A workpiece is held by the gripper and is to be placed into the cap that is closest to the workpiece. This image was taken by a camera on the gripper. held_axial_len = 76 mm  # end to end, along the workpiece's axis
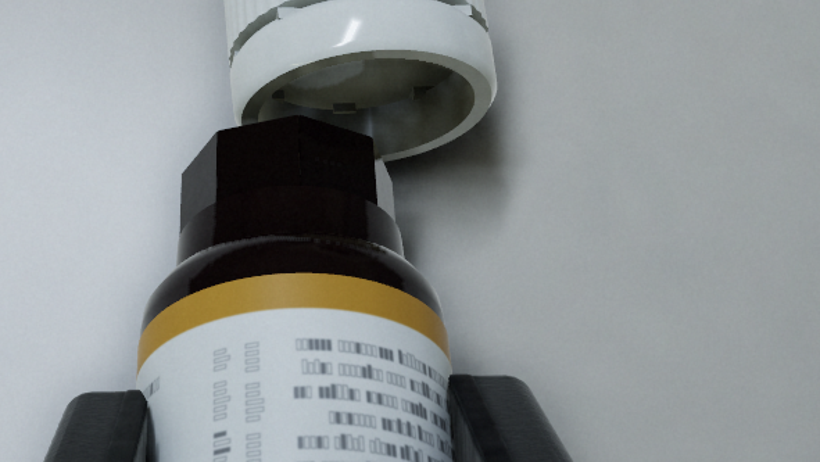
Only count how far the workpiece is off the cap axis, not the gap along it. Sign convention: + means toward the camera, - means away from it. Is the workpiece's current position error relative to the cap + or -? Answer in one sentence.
The error is -.
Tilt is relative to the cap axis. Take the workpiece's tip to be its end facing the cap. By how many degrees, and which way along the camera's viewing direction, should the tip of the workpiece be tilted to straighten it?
10° toward the camera
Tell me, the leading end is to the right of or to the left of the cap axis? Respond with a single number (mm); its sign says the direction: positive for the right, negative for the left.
-7
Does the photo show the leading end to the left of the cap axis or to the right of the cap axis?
Left
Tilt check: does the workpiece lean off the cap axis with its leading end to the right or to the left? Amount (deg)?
Right, 2°
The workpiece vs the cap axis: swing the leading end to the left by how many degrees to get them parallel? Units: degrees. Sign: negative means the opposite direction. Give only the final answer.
2
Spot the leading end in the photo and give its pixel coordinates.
[287, 177]
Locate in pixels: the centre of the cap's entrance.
[366, 111]
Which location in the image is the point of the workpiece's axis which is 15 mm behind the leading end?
[292, 335]
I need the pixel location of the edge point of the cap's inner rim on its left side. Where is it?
[257, 123]
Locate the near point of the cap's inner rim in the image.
[363, 59]
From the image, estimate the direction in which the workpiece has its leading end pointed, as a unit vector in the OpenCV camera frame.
[-0.04, -0.77, 0.63]
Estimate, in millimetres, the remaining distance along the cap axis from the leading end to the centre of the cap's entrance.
4 mm
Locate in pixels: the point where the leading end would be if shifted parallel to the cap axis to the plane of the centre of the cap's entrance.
[283, 131]
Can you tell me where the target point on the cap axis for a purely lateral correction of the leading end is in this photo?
[372, 158]
